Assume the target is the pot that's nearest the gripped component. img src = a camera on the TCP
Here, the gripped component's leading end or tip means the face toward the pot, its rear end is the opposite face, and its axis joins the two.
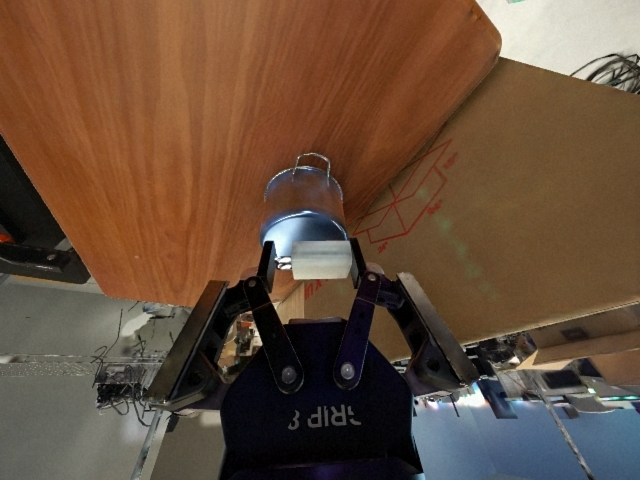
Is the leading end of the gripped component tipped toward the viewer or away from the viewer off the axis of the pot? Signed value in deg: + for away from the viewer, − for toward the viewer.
-6
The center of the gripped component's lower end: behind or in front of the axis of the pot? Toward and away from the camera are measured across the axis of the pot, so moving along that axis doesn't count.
In front
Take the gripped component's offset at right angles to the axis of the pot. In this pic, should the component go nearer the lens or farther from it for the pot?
Farther
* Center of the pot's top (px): [305, 246]
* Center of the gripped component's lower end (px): [320, 249]
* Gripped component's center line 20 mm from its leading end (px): [321, 269]
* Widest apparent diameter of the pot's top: 86 px
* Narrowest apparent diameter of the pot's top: 54 px
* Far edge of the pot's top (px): [307, 268]
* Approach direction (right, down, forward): [-0.06, -0.76, 0.64]
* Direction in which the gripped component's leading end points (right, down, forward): [-0.04, -0.83, 0.55]
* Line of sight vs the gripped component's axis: 59°
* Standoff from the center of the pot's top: 15.7 mm
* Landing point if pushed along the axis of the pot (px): [319, 236]
